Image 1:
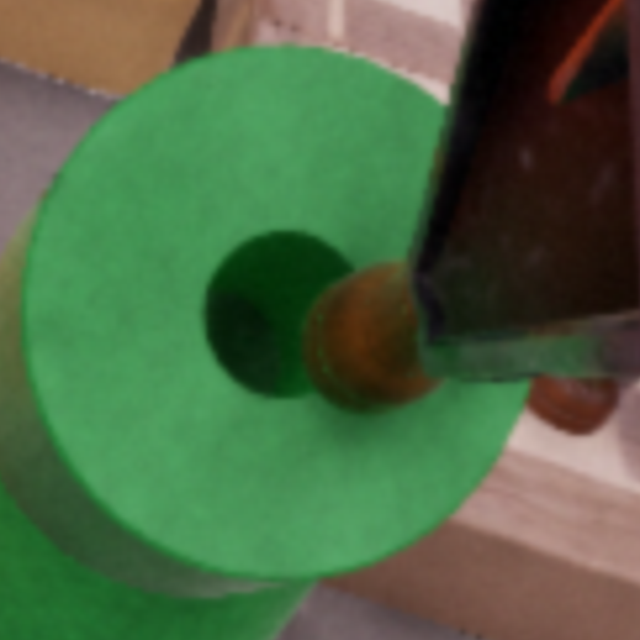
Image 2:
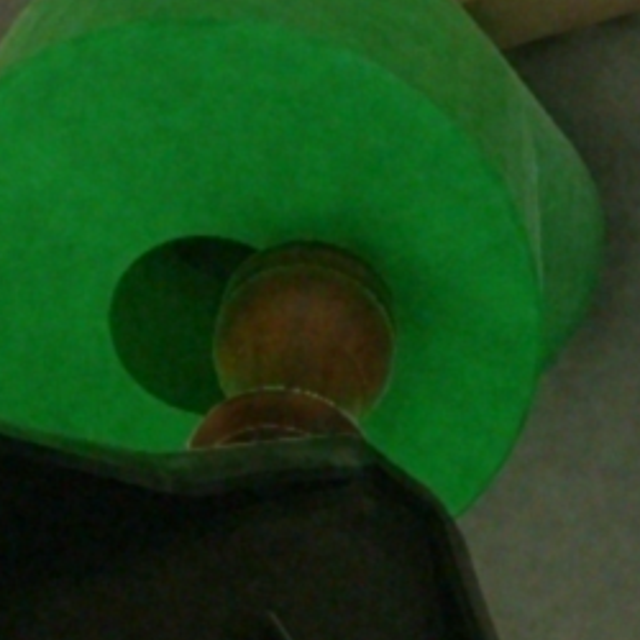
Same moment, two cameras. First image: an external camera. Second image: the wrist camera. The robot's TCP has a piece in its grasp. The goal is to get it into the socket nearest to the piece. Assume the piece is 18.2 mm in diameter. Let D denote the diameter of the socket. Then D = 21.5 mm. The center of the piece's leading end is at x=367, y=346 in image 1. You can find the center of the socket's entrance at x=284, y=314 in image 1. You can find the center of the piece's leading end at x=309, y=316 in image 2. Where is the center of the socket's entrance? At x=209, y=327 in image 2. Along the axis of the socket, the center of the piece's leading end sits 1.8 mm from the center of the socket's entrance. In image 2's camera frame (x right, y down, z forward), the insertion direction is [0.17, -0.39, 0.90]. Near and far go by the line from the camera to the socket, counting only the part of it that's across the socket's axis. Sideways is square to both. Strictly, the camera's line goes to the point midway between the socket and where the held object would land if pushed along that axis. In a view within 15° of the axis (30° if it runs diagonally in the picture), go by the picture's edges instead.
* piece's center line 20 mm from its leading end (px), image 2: x=291, y=418
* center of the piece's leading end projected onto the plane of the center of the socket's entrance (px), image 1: x=361, y=349

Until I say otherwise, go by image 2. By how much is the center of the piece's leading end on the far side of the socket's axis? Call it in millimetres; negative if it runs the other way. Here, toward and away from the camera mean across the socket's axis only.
-5
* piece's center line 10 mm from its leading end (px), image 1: x=401, y=328
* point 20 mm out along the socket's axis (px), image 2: x=182, y=427
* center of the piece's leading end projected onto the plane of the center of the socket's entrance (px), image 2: x=311, y=308

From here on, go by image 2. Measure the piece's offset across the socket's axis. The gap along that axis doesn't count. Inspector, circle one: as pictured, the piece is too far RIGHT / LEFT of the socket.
Right

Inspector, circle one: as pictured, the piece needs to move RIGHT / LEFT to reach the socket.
Left

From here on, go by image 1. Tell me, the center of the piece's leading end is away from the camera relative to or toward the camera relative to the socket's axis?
away

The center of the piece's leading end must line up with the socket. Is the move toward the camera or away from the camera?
toward
